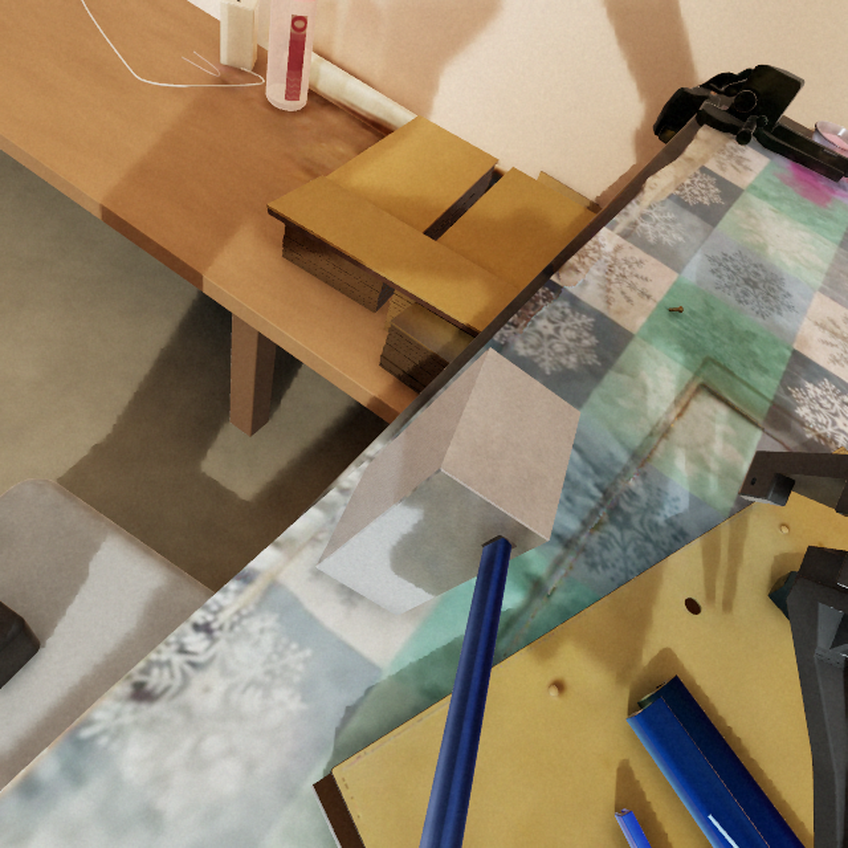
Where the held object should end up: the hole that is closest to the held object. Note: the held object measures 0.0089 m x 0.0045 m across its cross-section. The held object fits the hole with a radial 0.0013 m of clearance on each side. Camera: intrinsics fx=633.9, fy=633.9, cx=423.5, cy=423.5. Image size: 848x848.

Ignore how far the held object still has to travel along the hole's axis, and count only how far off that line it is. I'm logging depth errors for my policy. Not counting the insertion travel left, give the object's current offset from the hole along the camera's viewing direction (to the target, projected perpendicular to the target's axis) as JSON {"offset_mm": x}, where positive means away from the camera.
{"offset_mm": -4}
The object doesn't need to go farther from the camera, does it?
Yes, it does.
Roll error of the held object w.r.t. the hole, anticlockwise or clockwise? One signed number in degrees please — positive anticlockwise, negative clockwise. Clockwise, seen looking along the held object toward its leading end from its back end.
-11
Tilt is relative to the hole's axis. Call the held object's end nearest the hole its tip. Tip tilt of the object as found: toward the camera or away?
As found, the tip is tilted 12° away from the camera.
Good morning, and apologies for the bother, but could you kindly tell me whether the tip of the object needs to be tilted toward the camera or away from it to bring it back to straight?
Toward
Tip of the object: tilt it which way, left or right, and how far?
5° to the right
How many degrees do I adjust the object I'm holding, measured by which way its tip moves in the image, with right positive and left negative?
5°
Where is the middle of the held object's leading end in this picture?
(497, 546)
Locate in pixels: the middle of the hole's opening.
(499, 545)
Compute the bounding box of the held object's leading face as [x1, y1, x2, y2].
[482, 536, 513, 555]
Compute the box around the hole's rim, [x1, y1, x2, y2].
[480, 534, 518, 556]
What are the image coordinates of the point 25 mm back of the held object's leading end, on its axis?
(485, 611)
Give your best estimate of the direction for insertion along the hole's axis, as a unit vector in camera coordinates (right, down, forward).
[0.33, -0.71, 0.63]
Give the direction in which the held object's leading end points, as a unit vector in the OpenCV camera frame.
[0.23, -0.58, 0.78]
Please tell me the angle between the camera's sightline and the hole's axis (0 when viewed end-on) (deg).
59
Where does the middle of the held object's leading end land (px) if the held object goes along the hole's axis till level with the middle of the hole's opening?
(500, 538)
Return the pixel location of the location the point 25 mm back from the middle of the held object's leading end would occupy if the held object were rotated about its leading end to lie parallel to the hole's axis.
(475, 619)
